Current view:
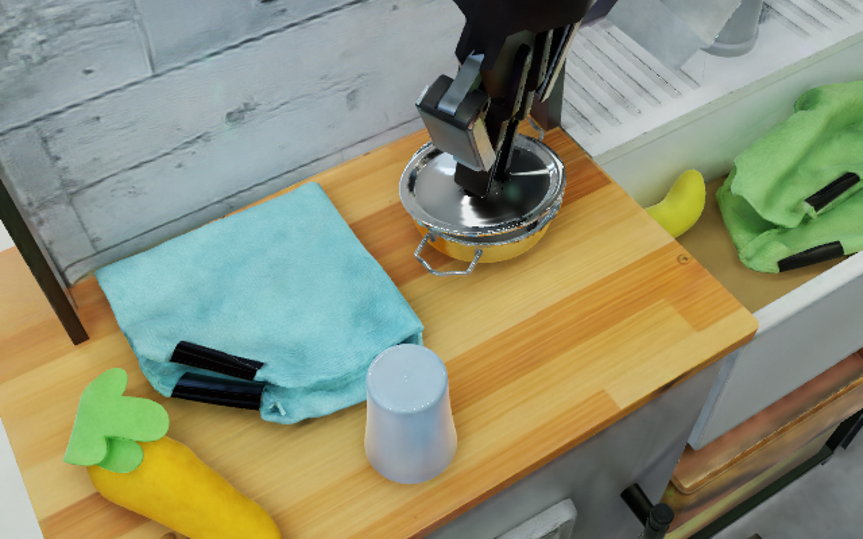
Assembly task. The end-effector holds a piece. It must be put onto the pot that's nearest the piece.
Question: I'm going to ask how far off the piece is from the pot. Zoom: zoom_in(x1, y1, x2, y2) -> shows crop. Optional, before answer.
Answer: zoom_in(360, 50, 710, 400)
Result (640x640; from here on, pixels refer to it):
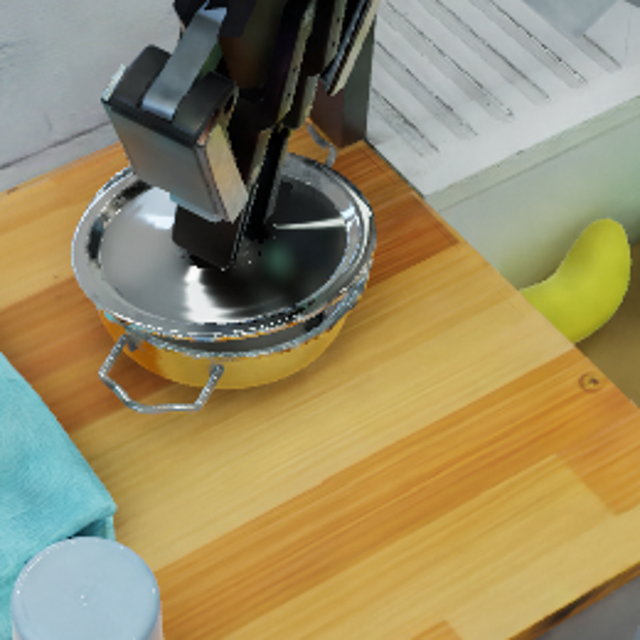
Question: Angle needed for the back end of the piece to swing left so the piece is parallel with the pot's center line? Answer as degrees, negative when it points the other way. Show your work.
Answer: Leading end at (222, 243)
10 mm back along its center line: (220, 219)
If it were straight, that would be at (224, 222)
The difference has a component of 3.6 px left
At about 3.11 px/mm, that's 3.6 / 3.11 = 1.2 mm
Its back end leans asin(1.2 / 10) = 7° that way, so its leading end points right
=> -7
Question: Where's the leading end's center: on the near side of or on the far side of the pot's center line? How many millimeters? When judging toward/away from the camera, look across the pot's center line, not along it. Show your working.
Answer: Leading end at (222, 243), pot at (224, 243)
Gap along the axis ≈ 11.4 mm
Pushed straight on, it lands at (221, 267)
Its miss has a component of 24.6 px to the near side
Scale that way ≈ 2.2 px/mm
Offset = 24.6 / 2.2 = 11.2 mm
=> Near side, 11.2 mm
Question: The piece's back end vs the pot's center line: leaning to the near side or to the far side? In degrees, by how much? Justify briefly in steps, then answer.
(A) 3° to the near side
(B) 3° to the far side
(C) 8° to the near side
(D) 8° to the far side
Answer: Leading end at (222, 243)
10 mm back along its center line: (220, 219)
If it were straight, that would be at (224, 222)
The difference has a component of 3.1 px to the far side
At about 2.24 px/mm, that's 3.1 / 2.24 = 1.4 mm
Its back end leans asin(1.4 / 10) = 8° that way, so its leading end points to the near side
=> D
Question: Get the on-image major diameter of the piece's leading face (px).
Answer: 261 px
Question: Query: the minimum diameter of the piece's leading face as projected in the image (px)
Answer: 161 px
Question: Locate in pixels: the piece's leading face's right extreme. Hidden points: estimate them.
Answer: (354, 237)
